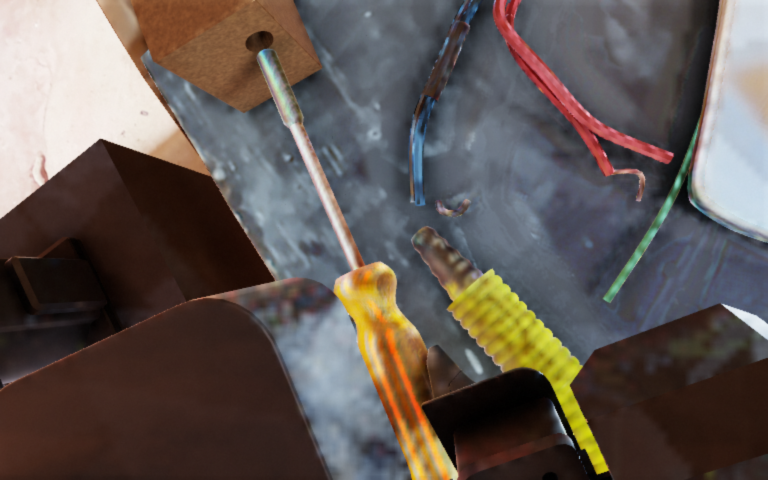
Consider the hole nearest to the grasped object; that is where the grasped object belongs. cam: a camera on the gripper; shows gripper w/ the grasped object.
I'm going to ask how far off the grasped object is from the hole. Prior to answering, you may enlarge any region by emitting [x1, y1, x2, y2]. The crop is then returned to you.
[200, 0, 330, 130]
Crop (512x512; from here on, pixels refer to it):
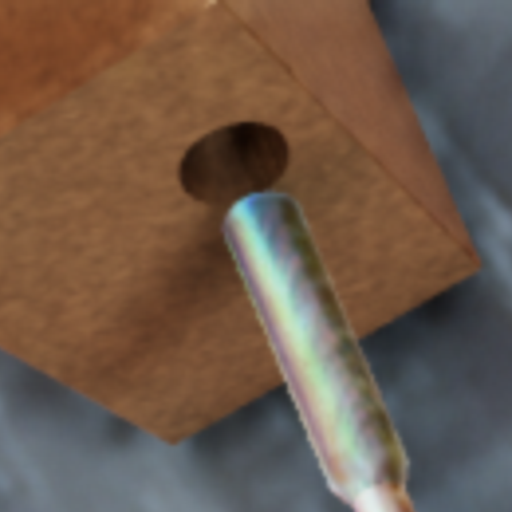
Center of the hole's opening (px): (234, 164)
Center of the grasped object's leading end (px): (260, 215)
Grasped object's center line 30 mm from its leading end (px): (362, 461)
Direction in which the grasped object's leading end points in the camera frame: [-0.39, -0.91, 0.15]
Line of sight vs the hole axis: 56°
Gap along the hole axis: 1.9 mm
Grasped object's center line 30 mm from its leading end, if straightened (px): (361, 460)

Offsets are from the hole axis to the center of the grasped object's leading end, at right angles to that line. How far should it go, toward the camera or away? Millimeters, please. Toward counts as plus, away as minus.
+6.9 mm

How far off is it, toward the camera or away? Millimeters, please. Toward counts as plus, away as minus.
-6.9 mm

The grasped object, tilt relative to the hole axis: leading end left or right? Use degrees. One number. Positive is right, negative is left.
0
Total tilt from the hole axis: 1°
